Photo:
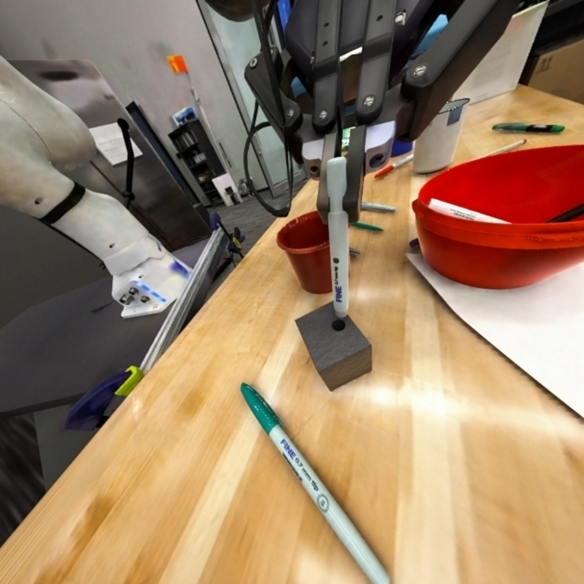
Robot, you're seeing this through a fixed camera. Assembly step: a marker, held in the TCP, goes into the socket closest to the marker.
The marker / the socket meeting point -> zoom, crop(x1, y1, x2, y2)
crop(290, 250, 390, 350)
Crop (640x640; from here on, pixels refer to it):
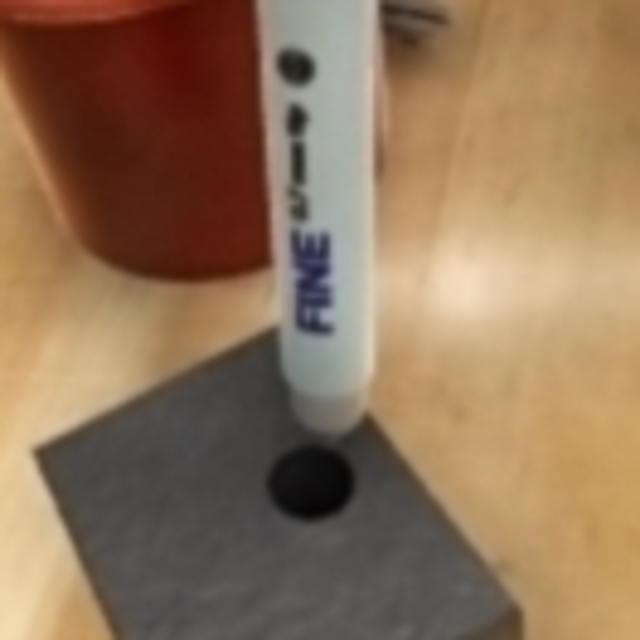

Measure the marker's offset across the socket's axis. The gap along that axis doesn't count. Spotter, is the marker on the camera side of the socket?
No

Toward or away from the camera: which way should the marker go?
Toward the camera

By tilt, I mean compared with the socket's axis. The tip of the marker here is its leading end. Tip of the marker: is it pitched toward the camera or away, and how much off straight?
Toward, 6°

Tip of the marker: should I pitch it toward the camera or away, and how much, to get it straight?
Away, 6°
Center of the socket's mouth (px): [310, 482]
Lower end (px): [330, 446]
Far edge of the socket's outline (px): [302, 445]
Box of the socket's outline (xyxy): [267, 445, 356, 521]
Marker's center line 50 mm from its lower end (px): [318, 118]
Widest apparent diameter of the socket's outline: 89 px
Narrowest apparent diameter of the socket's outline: 76 px
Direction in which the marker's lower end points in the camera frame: [0.20, 0.75, 0.63]
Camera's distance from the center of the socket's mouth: 14.8 cm
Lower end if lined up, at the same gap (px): [309, 476]
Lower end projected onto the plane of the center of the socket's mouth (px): [331, 452]
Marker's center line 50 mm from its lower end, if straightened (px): [265, 163]
